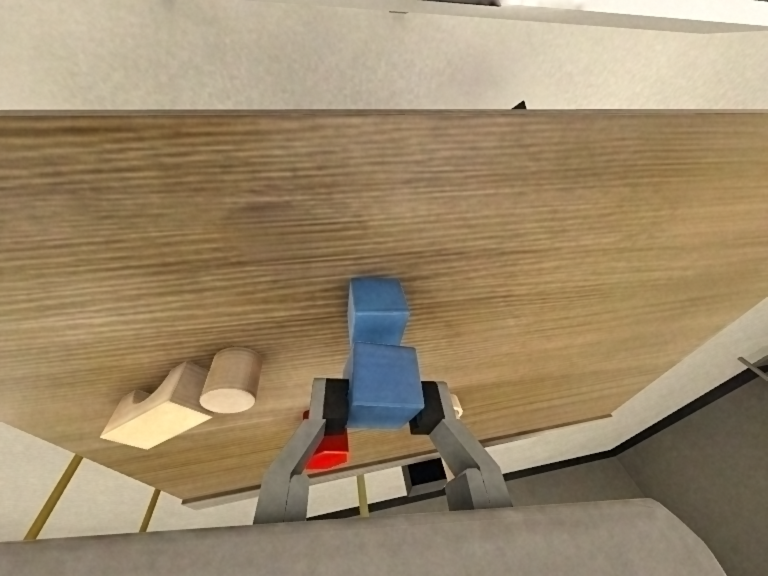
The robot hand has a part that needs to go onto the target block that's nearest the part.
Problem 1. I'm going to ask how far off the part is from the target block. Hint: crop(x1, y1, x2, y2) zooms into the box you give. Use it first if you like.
crop(310, 270, 490, 450)
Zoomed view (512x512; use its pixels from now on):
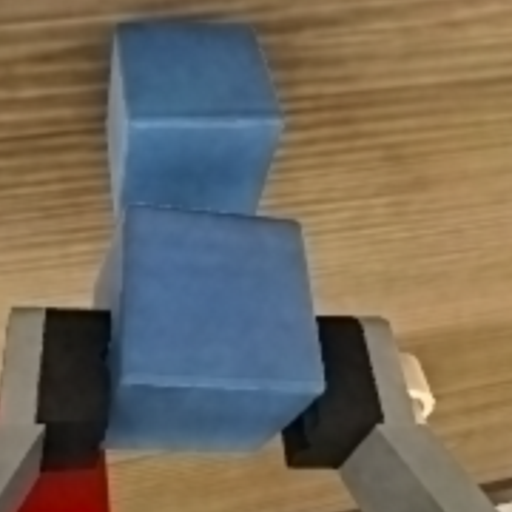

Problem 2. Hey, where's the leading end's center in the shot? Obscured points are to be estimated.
(193, 250)

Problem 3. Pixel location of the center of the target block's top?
(198, 178)

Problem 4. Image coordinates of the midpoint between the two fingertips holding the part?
(196, 321)

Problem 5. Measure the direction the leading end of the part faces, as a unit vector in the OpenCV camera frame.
[-0.06, -0.72, 0.69]

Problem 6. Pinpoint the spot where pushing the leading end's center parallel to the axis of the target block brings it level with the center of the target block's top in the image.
(179, 181)

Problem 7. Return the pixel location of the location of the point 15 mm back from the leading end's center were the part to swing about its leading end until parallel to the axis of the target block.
(208, 332)

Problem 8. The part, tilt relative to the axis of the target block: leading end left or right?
right

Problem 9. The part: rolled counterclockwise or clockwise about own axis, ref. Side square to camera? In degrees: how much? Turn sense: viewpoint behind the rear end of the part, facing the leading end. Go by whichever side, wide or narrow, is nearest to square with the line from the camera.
17.7 degrees clockwise

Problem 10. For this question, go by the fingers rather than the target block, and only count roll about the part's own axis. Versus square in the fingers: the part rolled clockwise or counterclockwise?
clockwise

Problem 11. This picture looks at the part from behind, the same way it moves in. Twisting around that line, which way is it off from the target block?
Clockwise.

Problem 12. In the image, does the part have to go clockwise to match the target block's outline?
No.

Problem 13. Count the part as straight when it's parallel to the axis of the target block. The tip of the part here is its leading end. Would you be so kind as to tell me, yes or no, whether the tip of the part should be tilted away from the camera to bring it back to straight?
Yes

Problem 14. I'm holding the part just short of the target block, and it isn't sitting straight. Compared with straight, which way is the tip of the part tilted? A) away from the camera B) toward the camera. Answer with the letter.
B
